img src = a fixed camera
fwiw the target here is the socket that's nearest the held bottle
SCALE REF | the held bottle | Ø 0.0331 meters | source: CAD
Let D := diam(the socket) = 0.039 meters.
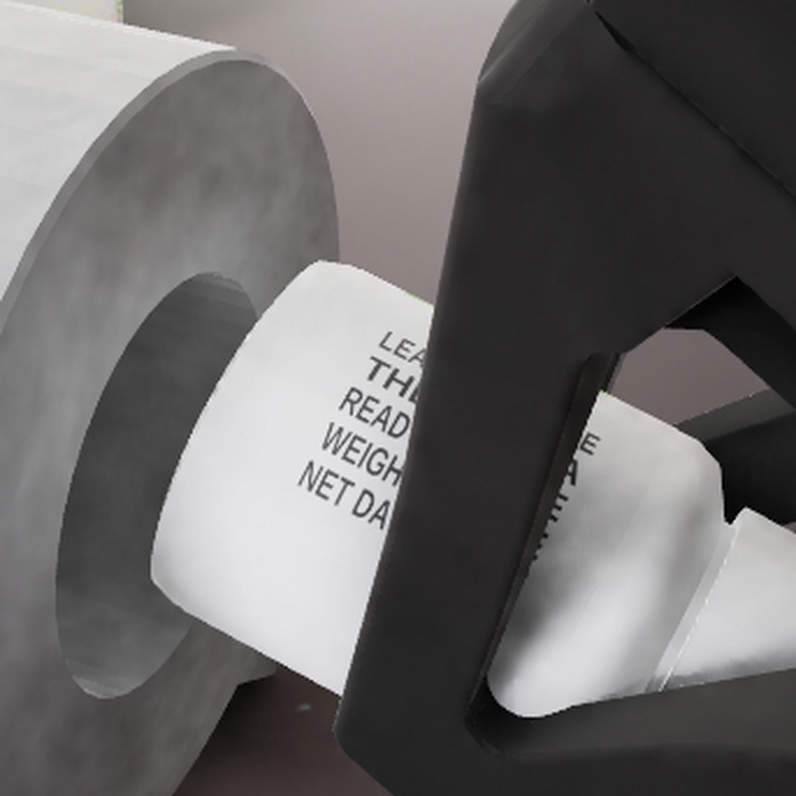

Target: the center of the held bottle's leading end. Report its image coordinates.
(235, 420)

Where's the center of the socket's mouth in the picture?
(169, 486)

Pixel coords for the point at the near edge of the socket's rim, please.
(75, 464)

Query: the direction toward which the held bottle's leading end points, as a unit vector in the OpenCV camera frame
[-0.88, -0.46, 0.15]

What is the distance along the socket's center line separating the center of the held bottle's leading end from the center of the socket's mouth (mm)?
5

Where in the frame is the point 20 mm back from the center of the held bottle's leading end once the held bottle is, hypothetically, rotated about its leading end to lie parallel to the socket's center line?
(450, 480)

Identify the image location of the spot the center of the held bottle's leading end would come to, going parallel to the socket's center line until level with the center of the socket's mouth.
(184, 405)

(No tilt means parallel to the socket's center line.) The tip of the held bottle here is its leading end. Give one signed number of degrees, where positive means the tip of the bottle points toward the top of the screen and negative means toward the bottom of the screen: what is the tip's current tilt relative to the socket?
12

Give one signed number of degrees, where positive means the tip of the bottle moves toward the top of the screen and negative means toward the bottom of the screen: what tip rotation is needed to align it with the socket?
-12

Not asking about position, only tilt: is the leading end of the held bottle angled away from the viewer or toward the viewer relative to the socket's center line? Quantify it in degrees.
10 degrees toward

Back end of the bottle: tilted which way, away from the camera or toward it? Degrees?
Away from the camera, 10°

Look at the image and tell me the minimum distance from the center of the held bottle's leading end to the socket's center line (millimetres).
7
